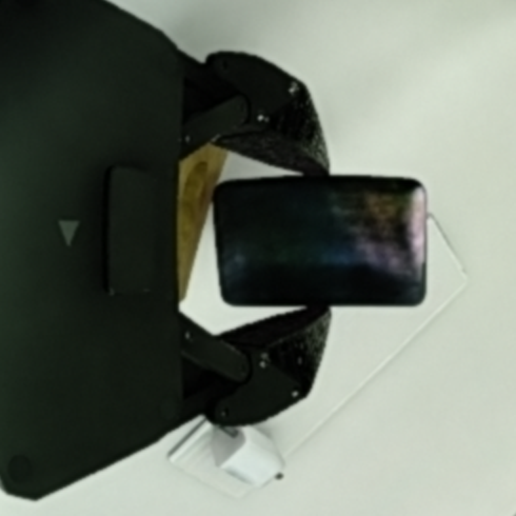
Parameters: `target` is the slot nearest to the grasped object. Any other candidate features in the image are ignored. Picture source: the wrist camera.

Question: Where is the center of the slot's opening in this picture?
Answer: x=181, y=230

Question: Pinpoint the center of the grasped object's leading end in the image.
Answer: x=217, y=241

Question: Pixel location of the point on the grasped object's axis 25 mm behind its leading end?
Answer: x=263, y=241

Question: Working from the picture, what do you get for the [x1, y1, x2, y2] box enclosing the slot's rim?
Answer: [157, 161, 207, 298]

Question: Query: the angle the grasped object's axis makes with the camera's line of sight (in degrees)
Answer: 66

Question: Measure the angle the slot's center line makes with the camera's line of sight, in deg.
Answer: 71

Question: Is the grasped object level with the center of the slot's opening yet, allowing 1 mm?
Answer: no

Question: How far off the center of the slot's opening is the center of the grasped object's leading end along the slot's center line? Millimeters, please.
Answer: 15.3 mm

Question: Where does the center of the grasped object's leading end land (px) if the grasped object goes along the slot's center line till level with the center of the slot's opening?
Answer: x=190, y=231

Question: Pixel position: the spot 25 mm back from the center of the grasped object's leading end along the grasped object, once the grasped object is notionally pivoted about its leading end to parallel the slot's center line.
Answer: x=262, y=259

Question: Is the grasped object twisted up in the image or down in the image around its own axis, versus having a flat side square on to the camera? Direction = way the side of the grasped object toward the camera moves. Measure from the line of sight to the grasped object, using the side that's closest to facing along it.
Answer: down

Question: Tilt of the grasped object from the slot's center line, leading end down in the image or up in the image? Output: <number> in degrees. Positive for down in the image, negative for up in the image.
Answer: 19

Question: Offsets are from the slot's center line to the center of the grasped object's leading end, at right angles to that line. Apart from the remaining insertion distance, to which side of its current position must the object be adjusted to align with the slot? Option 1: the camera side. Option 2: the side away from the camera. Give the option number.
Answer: 1

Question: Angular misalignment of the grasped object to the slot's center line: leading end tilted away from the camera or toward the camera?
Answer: away
